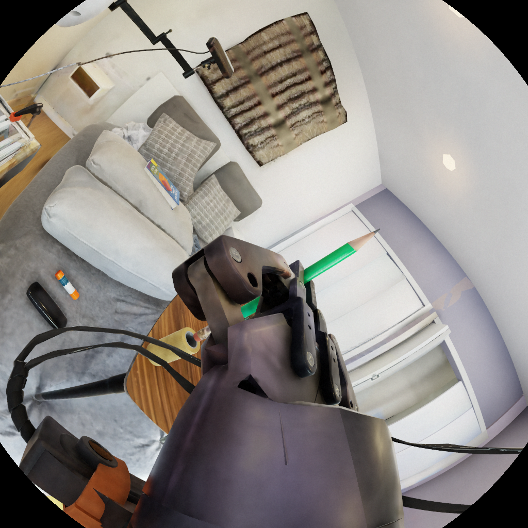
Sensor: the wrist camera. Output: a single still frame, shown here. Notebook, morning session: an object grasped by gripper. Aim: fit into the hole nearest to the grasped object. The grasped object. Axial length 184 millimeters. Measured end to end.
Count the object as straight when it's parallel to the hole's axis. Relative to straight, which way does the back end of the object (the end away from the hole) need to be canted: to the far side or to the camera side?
Far side

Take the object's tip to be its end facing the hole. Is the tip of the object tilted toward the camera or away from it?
away

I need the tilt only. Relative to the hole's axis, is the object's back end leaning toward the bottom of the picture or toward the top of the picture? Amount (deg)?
4° up

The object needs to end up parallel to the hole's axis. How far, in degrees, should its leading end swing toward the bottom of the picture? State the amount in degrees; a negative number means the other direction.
-4
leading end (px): [196, 337]
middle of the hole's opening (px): [191, 339]
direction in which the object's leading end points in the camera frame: [-0.82, 0.53, 0.23]
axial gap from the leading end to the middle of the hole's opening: 6.1 mm
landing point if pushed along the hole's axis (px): [191, 339]
